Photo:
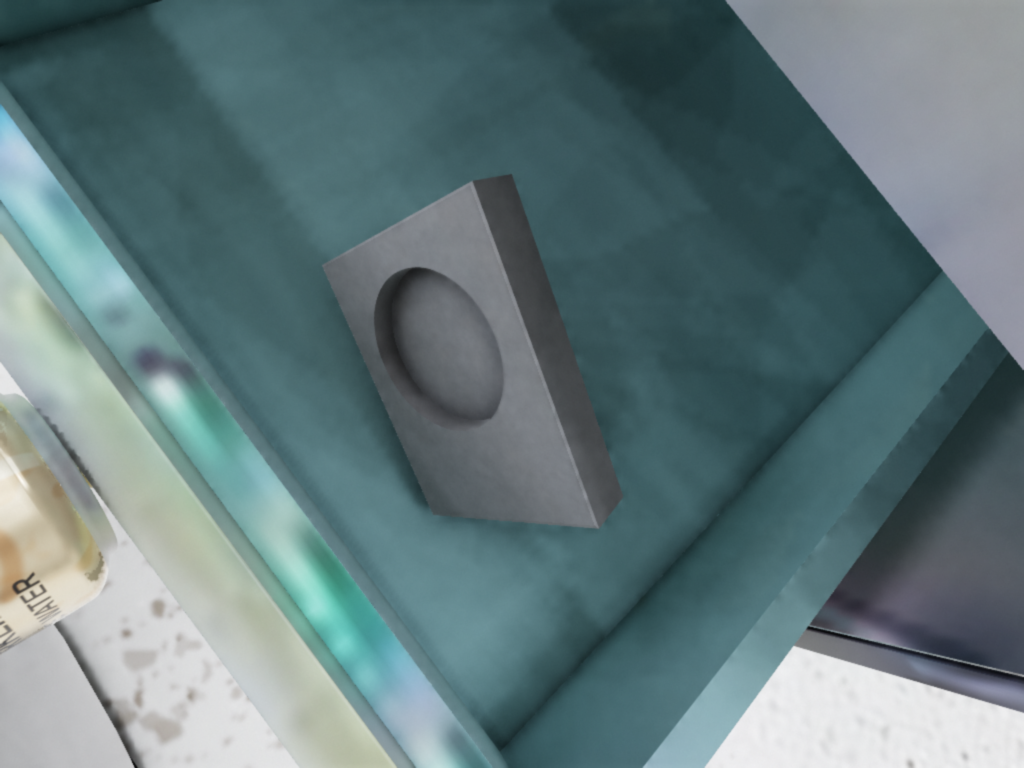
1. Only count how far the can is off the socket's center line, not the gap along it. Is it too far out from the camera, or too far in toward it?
Too far out from the camera, 24 mm.

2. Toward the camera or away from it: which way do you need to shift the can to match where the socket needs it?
Toward

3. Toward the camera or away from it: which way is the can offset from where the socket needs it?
Away

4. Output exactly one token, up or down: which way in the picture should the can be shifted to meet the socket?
down

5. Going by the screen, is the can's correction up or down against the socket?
The correction is down on the screen.
